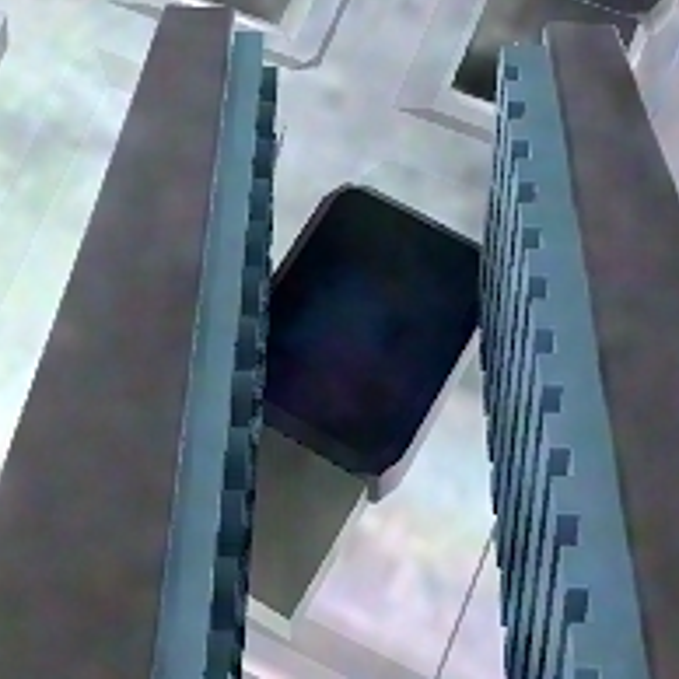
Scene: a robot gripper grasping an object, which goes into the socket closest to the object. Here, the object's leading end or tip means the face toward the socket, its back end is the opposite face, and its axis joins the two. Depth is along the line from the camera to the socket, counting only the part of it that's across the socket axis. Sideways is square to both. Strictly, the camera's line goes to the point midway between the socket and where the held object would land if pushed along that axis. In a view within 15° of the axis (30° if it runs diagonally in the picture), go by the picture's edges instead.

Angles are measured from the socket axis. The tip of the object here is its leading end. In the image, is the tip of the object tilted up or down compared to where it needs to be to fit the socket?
down

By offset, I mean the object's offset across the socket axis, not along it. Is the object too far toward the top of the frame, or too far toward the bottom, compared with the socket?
Too far toward the bottom

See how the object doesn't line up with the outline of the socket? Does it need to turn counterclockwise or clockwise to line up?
counterclockwise

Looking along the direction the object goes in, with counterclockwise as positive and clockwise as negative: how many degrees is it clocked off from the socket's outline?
-4°

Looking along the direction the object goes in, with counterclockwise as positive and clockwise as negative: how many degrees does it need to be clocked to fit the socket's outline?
4°

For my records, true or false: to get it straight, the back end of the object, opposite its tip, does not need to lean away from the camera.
False

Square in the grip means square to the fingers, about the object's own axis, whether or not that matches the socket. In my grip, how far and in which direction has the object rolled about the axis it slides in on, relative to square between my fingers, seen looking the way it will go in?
29° clockwise

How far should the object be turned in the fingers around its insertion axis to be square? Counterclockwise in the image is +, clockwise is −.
29°

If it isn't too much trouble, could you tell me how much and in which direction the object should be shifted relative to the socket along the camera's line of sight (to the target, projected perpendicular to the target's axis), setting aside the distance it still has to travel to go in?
3 mm toward the camera

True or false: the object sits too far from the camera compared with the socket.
True
